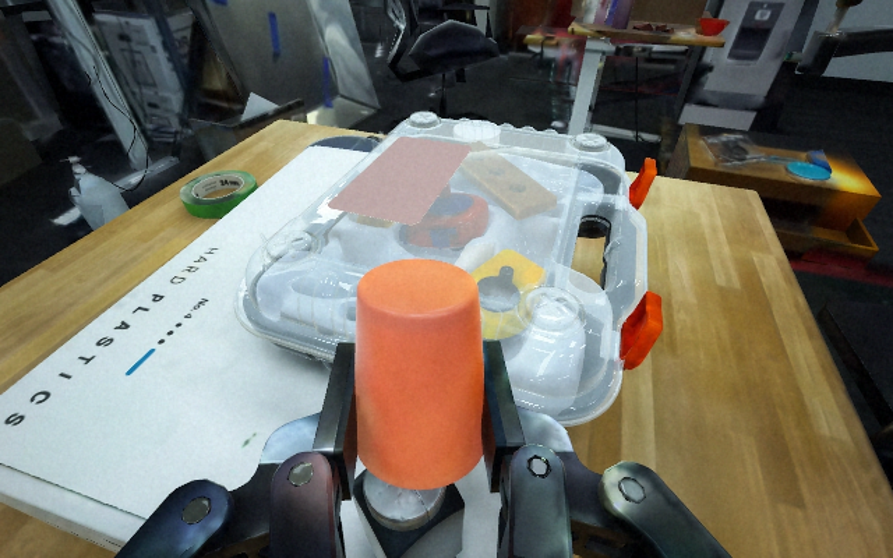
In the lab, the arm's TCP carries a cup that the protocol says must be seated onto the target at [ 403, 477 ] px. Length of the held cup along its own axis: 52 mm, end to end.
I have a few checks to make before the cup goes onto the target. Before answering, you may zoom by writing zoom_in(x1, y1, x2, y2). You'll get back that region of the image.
zoom_in(230, 188, 600, 558)
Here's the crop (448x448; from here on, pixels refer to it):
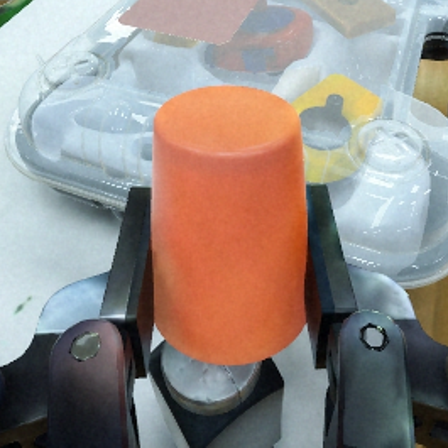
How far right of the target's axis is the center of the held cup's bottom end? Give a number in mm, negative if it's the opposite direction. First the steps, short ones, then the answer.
Lower end at [231, 294], target at [209, 350]
Gap along the axis ≈ 36.9 mm
Pushed straight on, it lands at [235, 354]
Its miss has a component of 24.7 px right
Scale that way ≈ 3.32 px/mm
Offset = 24.7 / 3.32 = 7.4 mm
So: 7.4
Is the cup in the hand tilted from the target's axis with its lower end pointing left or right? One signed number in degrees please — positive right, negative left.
-3
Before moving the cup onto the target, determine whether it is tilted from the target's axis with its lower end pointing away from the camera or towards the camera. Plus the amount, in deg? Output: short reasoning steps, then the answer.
If it were straight, the cup would be seen about 28° from end-on
It's seen about 42° from end-on
Its top leans 42 - 28 = 14° away from the camera, so its lower end points towards the camera
So: towards, 14 degrees
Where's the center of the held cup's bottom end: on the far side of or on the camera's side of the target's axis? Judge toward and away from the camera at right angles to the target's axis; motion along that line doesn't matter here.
camera's side
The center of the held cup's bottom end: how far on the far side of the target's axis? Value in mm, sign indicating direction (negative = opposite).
-2.5
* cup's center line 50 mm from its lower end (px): [227, 122]
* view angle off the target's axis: 23 degrees
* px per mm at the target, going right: 3.3
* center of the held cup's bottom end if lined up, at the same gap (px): [201, 289]
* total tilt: 14 degrees
